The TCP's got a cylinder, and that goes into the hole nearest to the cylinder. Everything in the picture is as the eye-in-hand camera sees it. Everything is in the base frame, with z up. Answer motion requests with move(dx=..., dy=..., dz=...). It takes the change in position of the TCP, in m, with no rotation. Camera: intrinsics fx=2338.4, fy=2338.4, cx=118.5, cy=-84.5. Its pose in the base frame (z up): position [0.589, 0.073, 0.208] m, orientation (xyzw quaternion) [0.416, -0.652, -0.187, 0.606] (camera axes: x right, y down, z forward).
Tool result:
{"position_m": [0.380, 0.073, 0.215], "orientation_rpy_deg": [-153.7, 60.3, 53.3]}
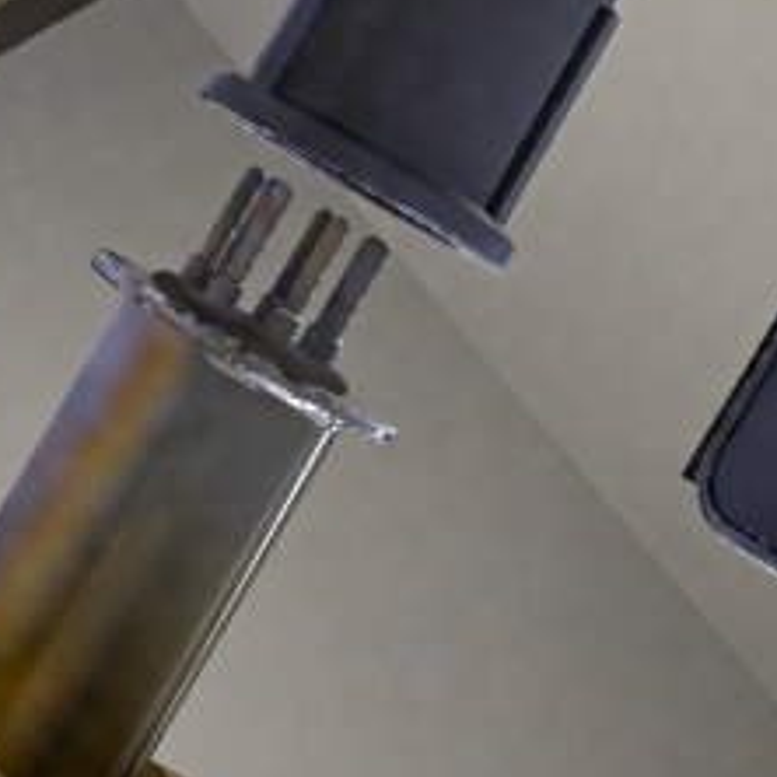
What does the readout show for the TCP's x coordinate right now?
0.380
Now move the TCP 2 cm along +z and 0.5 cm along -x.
move(dx=-0.005, dy=0.000, dz=0.020)
